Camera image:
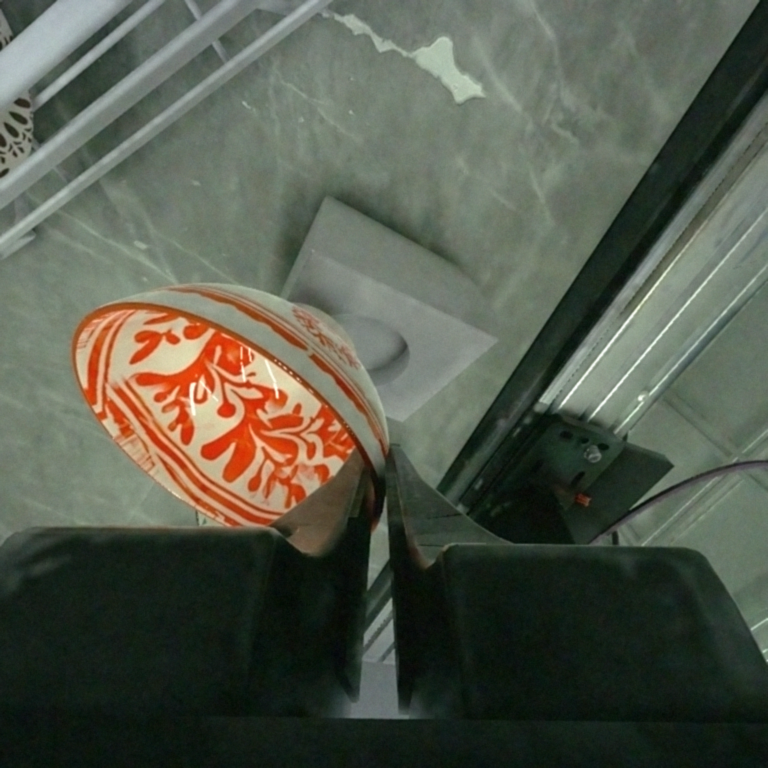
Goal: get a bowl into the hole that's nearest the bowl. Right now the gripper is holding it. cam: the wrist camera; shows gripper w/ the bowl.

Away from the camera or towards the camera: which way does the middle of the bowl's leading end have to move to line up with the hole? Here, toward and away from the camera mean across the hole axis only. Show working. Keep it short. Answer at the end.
Leading end at (309, 349), hole at (354, 355)
Gap along the axis ≈ 8.5 mm
Pushed straight in, it lands at (312, 335)
Its miss has a component of 12.3 px towards the camera
Scale that way ≈ 1.41 px/mm
Offset = 12.3 / 1.41 = 8.7 mm
So: away

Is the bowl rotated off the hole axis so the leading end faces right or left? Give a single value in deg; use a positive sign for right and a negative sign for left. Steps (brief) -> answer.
Leading end at (309, 349)
50 mm back along its center line: (245, 426)
If it were straight, that would be at (288, 448)
The difference has a component of 45.0 px left
At about 2.78 px/mm, that's 45.0 / 2.78 = 16.2 mm
Its tail end leans asin(16.2 / 50) = 19° that way, so its leading end points right
So: 19

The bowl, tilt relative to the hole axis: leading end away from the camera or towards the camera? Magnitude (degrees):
away, 8 deg

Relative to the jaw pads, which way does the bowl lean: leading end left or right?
right
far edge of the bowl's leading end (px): (303, 384)
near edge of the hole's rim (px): (363, 315)
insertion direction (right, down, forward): [0.05, -0.80, 0.60]
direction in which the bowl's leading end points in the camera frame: [0.34, -0.62, 0.71]
